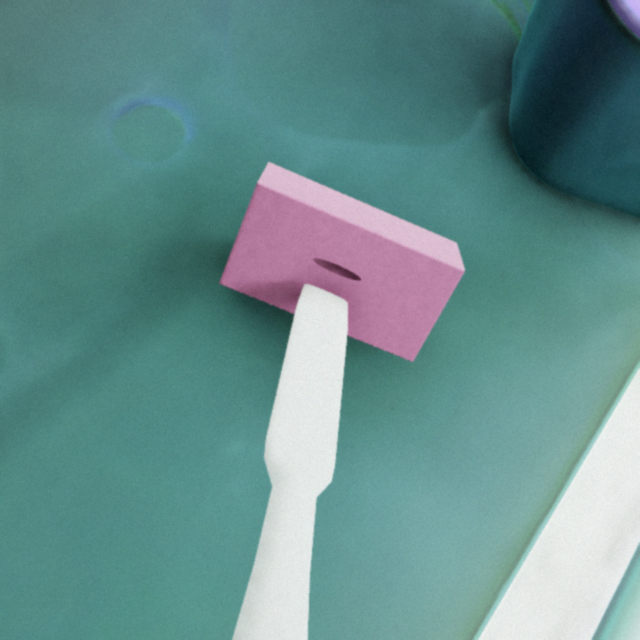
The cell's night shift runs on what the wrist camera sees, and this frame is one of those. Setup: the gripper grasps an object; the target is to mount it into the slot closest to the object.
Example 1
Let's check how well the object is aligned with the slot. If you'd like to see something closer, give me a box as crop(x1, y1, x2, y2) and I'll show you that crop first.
crop(250, 220, 440, 410)
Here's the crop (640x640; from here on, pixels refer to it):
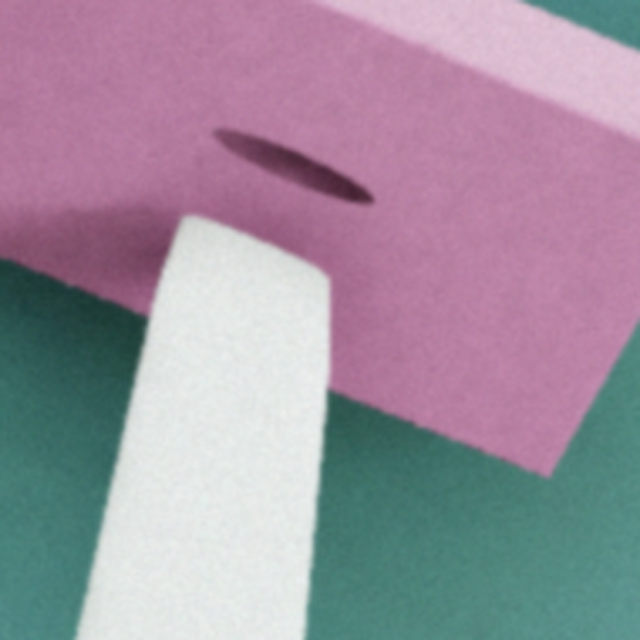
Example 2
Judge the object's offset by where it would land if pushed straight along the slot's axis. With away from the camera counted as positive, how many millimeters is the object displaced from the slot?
6.2 mm
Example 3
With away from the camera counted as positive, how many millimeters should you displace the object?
-6.2 mm
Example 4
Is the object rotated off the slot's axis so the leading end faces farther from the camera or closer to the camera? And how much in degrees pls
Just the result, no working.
Farther, 1°
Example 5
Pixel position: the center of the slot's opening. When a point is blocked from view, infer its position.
[293, 166]
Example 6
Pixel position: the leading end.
[256, 242]
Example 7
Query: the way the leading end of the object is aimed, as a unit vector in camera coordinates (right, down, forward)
[0.07, -0.44, 0.89]
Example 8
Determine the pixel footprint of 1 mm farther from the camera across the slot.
8.8
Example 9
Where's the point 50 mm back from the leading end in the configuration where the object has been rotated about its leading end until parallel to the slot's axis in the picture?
[216, 497]
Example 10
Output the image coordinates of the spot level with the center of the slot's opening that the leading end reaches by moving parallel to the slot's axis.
[260, 216]
